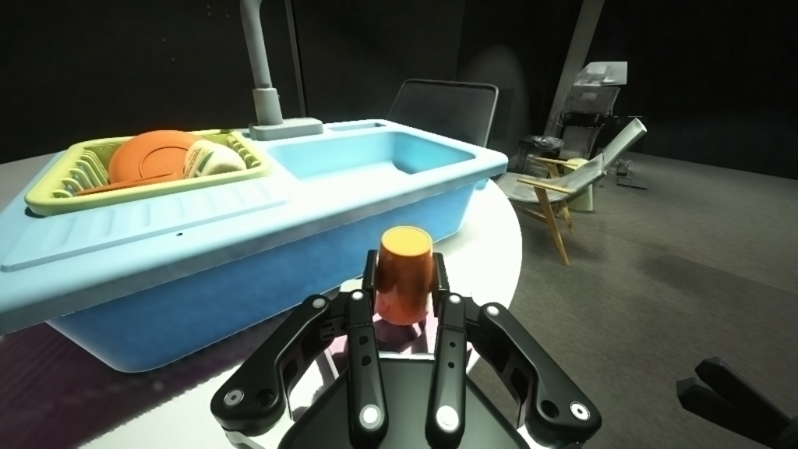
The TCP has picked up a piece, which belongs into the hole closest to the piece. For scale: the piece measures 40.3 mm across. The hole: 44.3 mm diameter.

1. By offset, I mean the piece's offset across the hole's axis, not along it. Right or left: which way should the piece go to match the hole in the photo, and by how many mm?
Left, 4 mm
